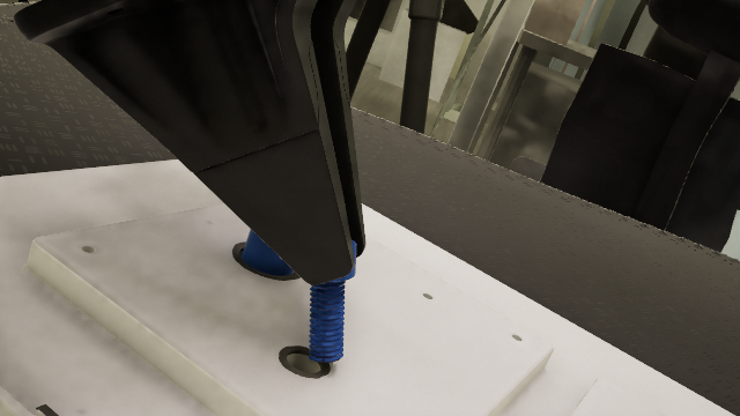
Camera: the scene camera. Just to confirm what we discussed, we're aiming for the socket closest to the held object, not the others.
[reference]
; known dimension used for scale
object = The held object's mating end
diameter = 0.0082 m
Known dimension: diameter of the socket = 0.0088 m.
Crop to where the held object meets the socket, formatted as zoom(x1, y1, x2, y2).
zoom(230, 246, 400, 416)
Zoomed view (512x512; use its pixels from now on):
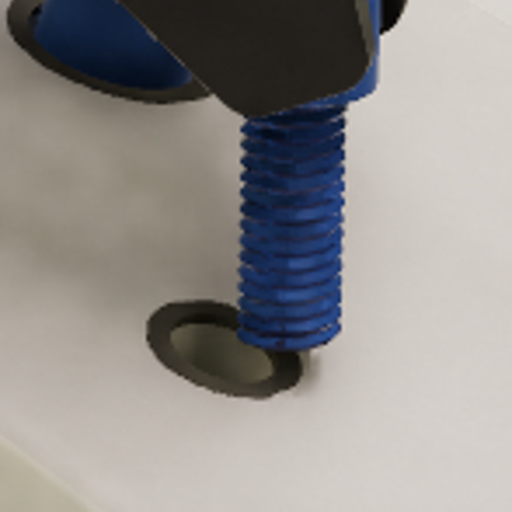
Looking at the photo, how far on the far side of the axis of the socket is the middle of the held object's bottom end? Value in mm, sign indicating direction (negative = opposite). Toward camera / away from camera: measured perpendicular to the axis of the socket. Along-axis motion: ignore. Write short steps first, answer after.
Leading end at (288, 334), socket at (223, 347)
Gap along the axis ≈ 2.6 mm
Pushed straight in, it lands at (278, 361)
Its miss has a component of 7.1 px farther from the camera
Scale that way ≈ 6.73 px/mm
Offset = 7.1 / 6.73 = 1.1 mm
So: 1.1
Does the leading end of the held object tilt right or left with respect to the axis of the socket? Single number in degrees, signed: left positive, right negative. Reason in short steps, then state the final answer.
Leading end at (288, 334)
10 mm back along its center line: (291, 212)
If it were straight, that would be at (330, 228)
The difference has a component of 42.0 px left
At about 12.86 px/mm, that's 42.0 / 12.86 = 3.3 mm
Its upper end leans asin(3.3 / 10) = 19° that way, so its leading end points right
So: -19
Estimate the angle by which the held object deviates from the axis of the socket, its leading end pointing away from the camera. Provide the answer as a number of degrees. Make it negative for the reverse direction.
-9
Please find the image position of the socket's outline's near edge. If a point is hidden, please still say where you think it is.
(212, 376)
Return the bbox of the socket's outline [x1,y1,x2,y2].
[170, 314, 277, 382]
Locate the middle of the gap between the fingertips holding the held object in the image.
(321, 68)
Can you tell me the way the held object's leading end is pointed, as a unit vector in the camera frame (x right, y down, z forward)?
[-0.03, 0.99, 0.16]
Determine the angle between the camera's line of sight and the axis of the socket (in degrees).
59
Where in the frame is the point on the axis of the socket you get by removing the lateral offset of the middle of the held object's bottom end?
(234, 320)
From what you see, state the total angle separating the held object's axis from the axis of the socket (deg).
21
